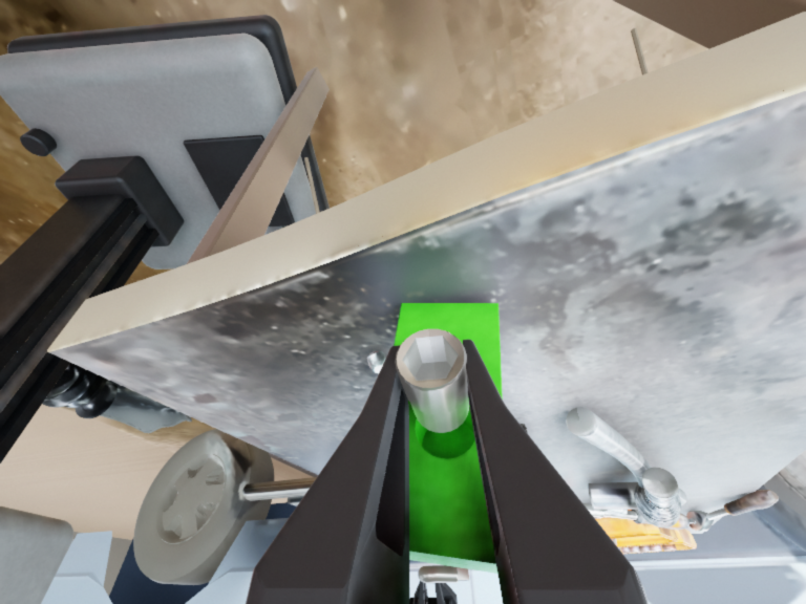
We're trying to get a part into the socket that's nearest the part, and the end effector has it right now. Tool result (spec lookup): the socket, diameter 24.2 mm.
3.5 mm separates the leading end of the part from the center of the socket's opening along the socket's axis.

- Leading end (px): [441, 405]
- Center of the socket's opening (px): [445, 426]
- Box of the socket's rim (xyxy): [414, 397, 477, 459]
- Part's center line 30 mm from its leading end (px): [432, 368]
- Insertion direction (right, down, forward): [0.16, 0.64, 0.75]
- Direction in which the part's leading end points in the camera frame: [0.18, 0.63, 0.76]
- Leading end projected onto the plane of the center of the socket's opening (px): [441, 409]
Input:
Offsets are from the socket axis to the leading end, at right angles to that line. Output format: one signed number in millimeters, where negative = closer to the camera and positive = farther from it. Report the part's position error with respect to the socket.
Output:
7.1
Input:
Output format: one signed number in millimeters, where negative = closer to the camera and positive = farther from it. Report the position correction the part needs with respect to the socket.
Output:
-7.1
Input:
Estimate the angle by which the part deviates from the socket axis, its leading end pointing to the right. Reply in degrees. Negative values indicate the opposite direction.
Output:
+0.9
